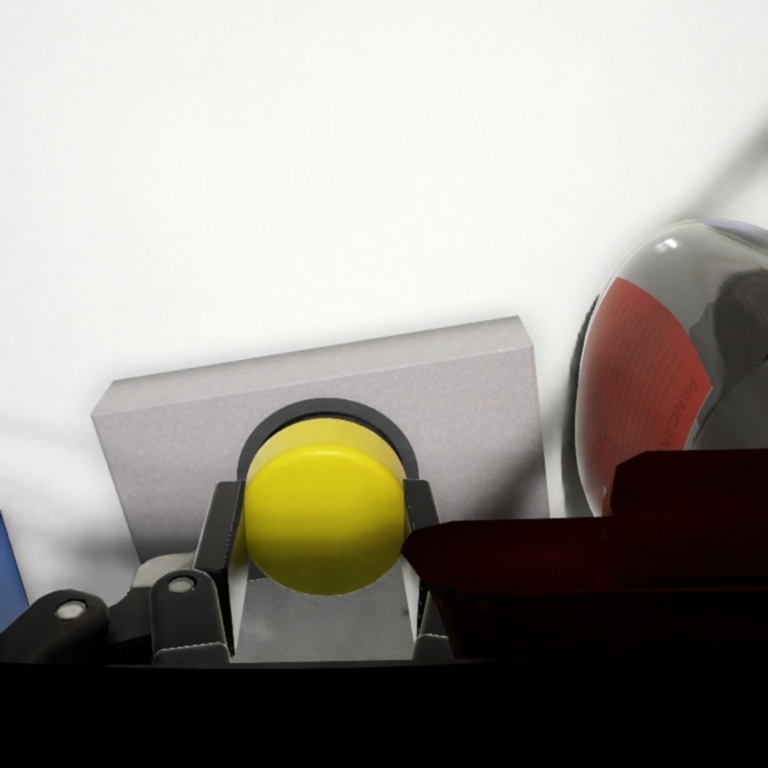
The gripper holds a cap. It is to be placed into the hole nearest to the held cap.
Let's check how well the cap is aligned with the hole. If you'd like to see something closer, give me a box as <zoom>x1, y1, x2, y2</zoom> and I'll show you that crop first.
<zoom>140, 250, 590, 700</zoom>
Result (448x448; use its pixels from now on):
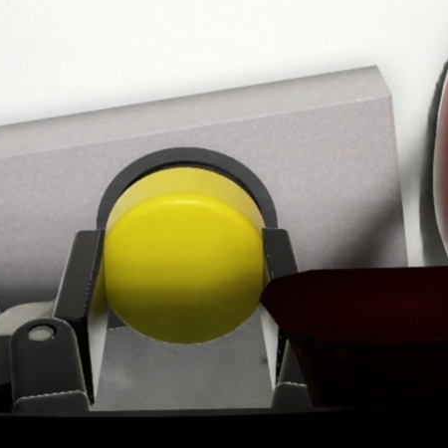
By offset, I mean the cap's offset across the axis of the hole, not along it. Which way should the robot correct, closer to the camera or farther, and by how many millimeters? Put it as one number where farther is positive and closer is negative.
+14.1 mm
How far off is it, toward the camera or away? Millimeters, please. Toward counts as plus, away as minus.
+14.1 mm
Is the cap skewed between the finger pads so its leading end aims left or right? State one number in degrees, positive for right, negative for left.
3
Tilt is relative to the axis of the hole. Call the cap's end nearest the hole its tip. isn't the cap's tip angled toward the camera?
no
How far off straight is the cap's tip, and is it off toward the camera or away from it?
4°, away from the camera
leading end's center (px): (186, 241)
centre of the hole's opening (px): (187, 229)
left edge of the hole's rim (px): (110, 223)
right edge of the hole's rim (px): (263, 234)
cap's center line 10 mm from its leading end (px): (183, 261)
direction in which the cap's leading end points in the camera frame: [-0.01, -0.34, 0.94]
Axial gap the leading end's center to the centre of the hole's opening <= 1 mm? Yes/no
no
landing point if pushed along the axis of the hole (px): (190, 185)
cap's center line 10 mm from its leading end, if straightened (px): (184, 263)
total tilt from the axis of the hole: 4 deg
